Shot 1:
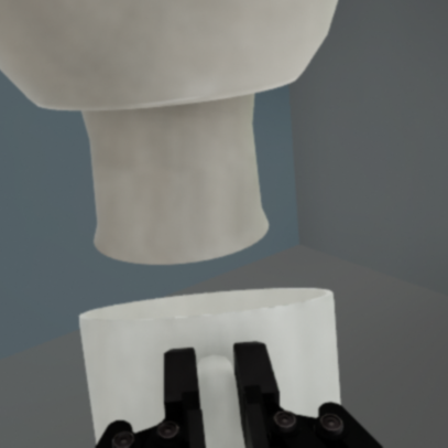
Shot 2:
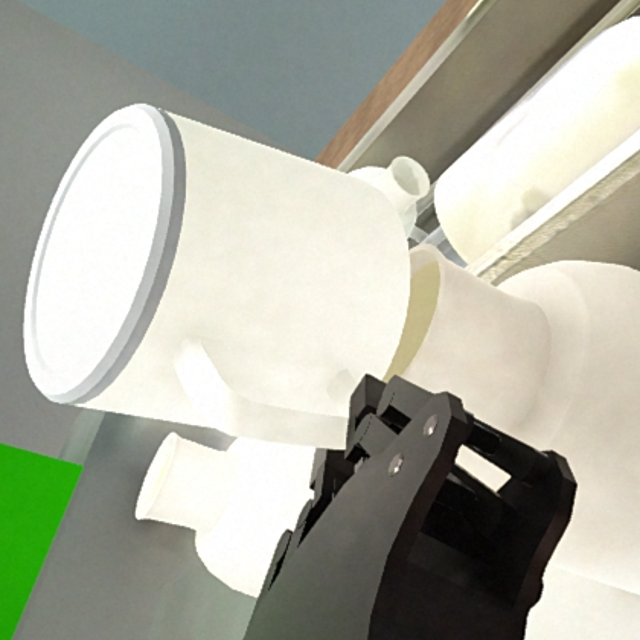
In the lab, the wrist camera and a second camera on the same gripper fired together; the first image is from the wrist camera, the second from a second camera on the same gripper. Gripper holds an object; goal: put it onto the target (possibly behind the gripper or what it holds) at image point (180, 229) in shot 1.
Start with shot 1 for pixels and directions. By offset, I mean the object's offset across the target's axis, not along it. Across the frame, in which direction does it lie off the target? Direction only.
right
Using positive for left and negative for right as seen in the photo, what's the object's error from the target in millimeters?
-6.1 mm
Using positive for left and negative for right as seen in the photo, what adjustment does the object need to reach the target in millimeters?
+6.1 mm
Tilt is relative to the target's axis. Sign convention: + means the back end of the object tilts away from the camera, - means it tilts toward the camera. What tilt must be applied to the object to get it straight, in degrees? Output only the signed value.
+21
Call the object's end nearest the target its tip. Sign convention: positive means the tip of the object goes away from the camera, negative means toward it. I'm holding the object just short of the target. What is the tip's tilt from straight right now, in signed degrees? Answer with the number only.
21
